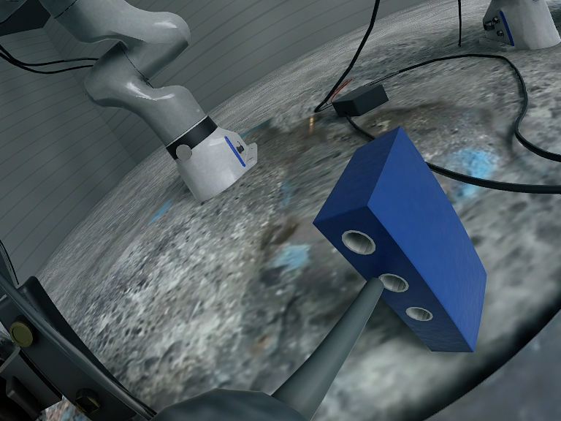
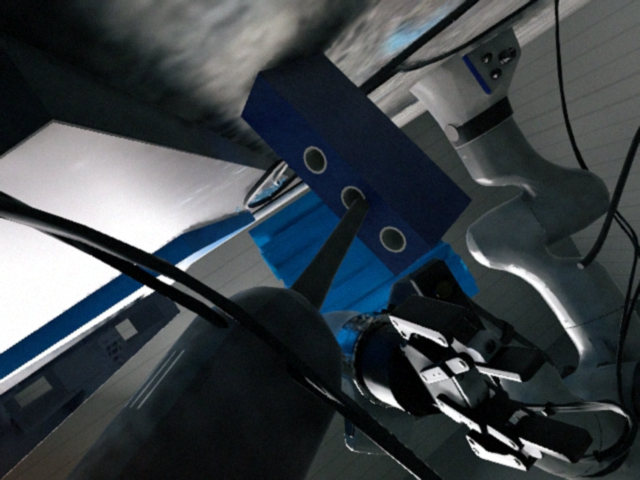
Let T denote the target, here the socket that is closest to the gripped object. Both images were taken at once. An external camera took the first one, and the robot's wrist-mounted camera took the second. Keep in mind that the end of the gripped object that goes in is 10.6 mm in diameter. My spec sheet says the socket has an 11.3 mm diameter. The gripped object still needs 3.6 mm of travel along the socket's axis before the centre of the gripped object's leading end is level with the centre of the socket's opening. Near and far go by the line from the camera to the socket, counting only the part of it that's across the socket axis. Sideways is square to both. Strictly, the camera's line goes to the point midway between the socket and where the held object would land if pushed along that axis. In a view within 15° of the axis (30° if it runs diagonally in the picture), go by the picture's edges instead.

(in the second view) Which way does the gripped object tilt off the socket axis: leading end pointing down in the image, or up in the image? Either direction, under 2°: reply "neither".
up
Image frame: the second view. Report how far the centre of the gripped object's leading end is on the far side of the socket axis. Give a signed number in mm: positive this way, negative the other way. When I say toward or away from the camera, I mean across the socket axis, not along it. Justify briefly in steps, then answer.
The second view: leading end at (361, 204), socket at (353, 199)
The first view: leading end at (375, 284), socket at (393, 283)
Let g be the gap along the axis, d the offset away from the second view's camera, and s the offset downward in the second view
s ≈ 4.3 mm
In the second view it looks -1.7 mm out along the axis: 0.65 g + 0.76 d - 0.01 s = -1.7
In the first view it looks 2.7 mm out along the axis: 0.86 g - 0.27 d - 0.42 s = 2.7
Solving: g = 3.6 mm, d = -5.3 mm
Answer: -5.3
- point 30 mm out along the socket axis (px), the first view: (367, 348)
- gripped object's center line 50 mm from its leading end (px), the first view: (309, 384)
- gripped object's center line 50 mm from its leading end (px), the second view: (312, 285)
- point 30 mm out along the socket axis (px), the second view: (315, 228)
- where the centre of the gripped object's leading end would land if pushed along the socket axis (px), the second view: (365, 201)
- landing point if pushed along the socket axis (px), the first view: (378, 277)
